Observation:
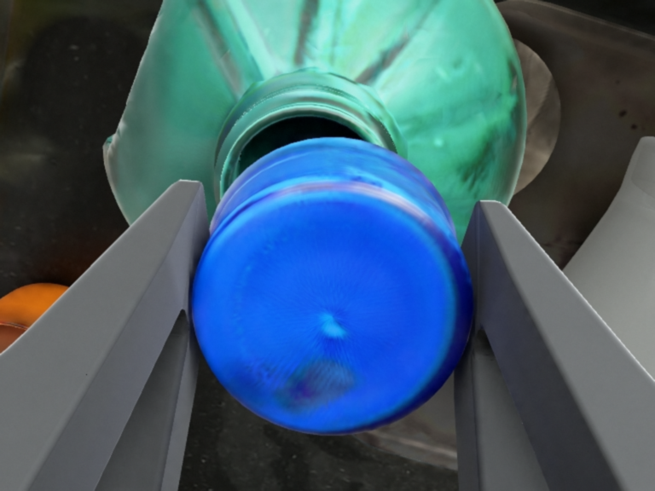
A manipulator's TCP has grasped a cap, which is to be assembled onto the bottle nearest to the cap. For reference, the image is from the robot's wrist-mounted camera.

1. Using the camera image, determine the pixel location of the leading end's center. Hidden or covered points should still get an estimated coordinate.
x=332, y=258

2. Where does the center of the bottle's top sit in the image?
x=307, y=195

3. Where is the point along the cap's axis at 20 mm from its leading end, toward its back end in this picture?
x=332, y=317

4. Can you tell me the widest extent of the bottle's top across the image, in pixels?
178 px

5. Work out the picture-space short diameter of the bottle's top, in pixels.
171 px

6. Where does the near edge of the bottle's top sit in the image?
x=310, y=105

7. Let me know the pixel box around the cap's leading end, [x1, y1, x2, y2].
[209, 136, 455, 368]

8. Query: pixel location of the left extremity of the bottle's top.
x=218, y=192

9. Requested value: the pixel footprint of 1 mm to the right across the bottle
6.5

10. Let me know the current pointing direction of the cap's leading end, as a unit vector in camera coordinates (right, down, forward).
[0.00, -0.31, 0.95]

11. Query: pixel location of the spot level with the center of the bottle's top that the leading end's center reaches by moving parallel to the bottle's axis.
x=331, y=236

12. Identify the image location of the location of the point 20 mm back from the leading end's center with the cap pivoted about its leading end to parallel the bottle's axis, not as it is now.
x=333, y=318

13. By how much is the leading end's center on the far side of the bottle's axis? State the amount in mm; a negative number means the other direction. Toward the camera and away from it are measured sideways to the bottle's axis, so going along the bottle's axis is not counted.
6

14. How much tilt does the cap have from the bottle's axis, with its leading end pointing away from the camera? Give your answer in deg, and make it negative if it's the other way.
0
